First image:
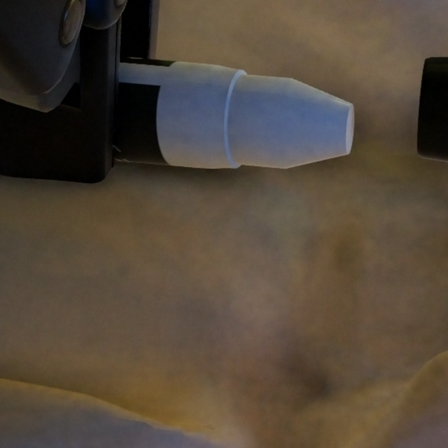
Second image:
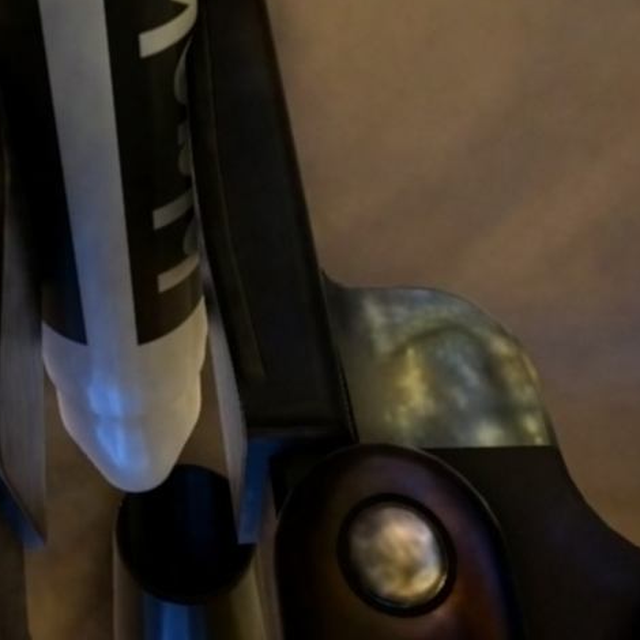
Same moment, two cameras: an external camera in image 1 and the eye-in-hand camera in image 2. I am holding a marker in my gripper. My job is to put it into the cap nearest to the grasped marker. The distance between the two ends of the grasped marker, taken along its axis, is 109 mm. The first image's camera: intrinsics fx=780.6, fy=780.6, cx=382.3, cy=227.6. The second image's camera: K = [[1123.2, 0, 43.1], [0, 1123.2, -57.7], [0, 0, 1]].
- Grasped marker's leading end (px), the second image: [135, 456]
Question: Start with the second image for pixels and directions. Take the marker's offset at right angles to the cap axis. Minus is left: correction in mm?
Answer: 4.5 mm
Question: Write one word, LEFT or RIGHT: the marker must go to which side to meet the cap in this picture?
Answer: RIGHT
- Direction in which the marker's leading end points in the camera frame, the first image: [0.99, 0.10, -0.10]
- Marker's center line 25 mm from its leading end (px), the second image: [118, 298]
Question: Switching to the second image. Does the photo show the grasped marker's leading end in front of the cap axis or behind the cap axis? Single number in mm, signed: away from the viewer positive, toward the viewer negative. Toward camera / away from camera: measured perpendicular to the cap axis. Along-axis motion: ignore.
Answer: 1.7
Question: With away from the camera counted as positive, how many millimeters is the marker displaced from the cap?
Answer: 1.7 mm
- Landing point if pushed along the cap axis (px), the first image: [419, 134]
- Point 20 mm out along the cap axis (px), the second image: [175, 414]
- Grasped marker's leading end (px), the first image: [350, 129]
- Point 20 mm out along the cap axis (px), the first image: [299, 98]
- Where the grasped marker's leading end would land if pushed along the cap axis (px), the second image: [143, 516]
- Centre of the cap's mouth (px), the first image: [422, 107]
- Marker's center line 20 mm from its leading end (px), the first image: [228, 118]
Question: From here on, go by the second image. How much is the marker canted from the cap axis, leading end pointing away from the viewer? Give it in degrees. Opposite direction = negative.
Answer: 1
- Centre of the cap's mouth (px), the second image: [185, 528]
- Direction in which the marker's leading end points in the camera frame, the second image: [0.11, 0.84, 0.53]
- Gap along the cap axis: 11.0 mm
